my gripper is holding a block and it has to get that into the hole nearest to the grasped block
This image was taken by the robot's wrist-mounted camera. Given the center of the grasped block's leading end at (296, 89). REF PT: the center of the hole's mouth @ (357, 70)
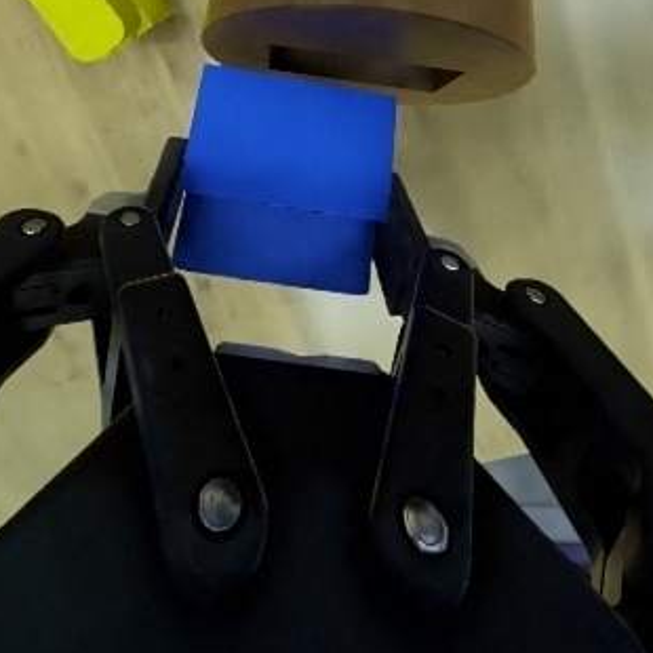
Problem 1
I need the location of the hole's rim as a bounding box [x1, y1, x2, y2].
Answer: [267, 43, 466, 92]
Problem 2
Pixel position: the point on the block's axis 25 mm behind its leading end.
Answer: (285, 162)
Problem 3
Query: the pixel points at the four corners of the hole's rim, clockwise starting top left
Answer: (267, 43), (466, 72), (433, 92), (268, 69)
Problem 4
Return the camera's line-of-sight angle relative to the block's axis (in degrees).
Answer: 78
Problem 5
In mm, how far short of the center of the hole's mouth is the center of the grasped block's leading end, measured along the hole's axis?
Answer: 9 mm
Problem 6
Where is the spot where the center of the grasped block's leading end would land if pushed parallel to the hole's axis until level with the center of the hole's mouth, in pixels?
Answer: (299, 64)
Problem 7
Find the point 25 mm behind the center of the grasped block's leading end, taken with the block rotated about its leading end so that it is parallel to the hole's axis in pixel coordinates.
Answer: (286, 162)
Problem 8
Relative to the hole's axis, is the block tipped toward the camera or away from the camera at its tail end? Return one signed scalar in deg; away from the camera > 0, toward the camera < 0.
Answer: 1
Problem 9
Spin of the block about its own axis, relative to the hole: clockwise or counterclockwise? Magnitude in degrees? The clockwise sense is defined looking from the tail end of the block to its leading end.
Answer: 5° clockwise
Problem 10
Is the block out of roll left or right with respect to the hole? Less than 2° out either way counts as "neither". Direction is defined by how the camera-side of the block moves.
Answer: Right
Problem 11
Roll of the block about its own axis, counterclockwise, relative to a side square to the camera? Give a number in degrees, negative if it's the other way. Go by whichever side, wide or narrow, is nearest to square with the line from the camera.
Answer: -6
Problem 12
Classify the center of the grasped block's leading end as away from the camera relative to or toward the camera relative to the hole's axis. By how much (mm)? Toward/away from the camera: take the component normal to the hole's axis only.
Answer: Can't tell exactly from this view: somewhere between 2 mm toward and 10 mm away. A closer look or another angle would help.
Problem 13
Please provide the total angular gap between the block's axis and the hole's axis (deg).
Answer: 1
